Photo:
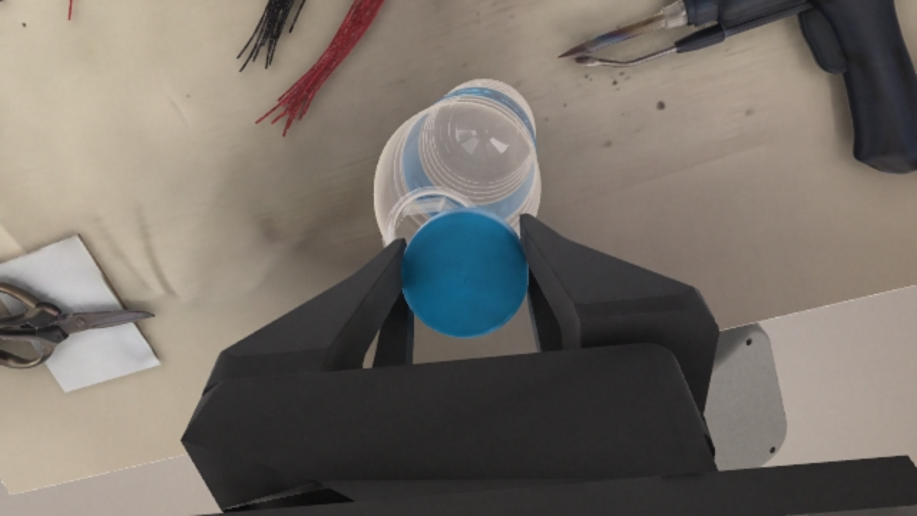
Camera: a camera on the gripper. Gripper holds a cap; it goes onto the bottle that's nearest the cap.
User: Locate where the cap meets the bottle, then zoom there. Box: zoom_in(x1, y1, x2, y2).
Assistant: zoom_in(360, 140, 630, 410)
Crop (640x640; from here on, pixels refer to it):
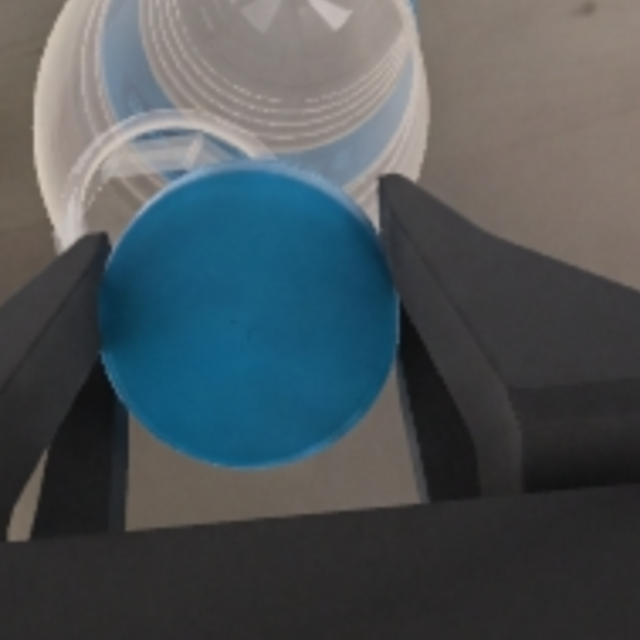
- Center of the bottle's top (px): (163, 263)
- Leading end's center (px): (252, 300)
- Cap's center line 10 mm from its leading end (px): (248, 317)
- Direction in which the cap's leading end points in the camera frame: [0.06, -0.17, 0.98]
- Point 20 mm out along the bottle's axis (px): (133, 328)
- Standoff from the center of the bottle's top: 6 mm
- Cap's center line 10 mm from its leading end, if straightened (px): (243, 334)
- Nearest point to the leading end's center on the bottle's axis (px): (155, 281)
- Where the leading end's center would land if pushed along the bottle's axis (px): (257, 281)
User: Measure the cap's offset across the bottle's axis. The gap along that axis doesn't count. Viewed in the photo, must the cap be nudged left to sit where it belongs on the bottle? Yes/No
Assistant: Yes
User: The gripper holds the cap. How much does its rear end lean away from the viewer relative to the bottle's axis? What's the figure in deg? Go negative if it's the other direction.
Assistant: -12
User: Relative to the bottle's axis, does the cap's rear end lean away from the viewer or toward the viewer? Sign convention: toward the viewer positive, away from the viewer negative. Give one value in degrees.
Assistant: 12
